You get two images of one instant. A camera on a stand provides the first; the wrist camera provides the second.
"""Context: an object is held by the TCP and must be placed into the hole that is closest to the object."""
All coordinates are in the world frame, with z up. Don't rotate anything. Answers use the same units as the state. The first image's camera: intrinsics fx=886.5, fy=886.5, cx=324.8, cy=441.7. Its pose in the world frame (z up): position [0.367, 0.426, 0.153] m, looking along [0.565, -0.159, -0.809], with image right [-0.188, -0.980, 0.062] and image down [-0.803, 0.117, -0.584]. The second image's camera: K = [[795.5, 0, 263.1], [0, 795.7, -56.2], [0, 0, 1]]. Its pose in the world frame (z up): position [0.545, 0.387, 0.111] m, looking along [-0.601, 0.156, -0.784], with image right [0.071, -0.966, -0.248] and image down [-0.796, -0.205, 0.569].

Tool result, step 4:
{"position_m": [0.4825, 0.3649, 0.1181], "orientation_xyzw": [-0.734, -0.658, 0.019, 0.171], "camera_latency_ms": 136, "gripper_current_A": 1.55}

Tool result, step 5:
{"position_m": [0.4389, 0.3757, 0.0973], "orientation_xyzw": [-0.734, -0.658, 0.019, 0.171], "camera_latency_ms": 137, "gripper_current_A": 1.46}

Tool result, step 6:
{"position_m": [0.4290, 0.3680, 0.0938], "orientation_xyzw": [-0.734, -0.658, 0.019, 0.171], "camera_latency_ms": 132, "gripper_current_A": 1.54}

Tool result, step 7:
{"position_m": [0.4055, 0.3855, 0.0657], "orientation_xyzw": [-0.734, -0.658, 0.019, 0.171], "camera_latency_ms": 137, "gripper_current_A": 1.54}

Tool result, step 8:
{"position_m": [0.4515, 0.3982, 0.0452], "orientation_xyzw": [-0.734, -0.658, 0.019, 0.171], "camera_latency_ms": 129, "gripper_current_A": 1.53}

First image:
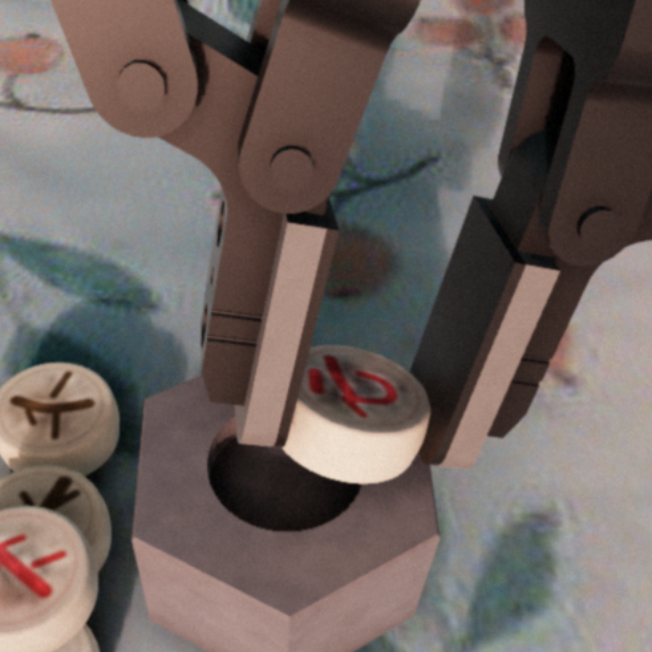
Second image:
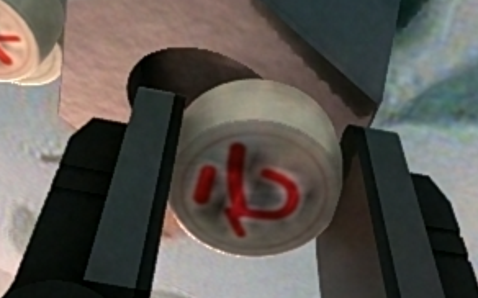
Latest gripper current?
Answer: 1.53 A

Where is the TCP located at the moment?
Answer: [0.4515, 0.3982, 0.0452]

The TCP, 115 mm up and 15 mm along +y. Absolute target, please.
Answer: [0.4515, 0.4132, 0.1602]
